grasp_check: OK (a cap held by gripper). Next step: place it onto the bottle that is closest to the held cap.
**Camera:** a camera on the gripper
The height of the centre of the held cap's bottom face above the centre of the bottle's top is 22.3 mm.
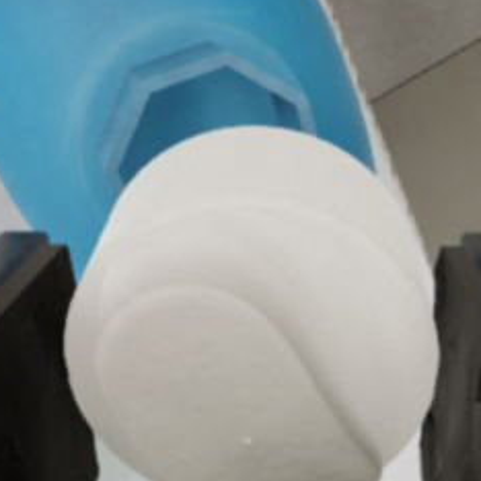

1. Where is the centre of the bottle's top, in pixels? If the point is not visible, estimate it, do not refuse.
(220, 176)

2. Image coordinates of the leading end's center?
(259, 286)

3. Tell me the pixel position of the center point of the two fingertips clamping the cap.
(256, 368)

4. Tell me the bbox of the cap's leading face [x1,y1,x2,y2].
[100, 126, 417, 411]

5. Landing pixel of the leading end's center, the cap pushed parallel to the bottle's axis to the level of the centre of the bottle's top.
(217, 226)

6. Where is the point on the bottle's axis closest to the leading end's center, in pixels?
(264, 227)

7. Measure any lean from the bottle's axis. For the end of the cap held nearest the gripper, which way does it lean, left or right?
left

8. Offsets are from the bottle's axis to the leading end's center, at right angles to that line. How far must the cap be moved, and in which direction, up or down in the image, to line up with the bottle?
5.8 mm up

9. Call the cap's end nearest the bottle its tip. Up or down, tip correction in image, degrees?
Down 9.9°

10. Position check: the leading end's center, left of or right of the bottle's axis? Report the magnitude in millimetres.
0.7 mm left

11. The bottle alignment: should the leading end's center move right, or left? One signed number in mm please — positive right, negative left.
+0.7

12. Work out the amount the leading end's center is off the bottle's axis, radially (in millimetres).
5.9
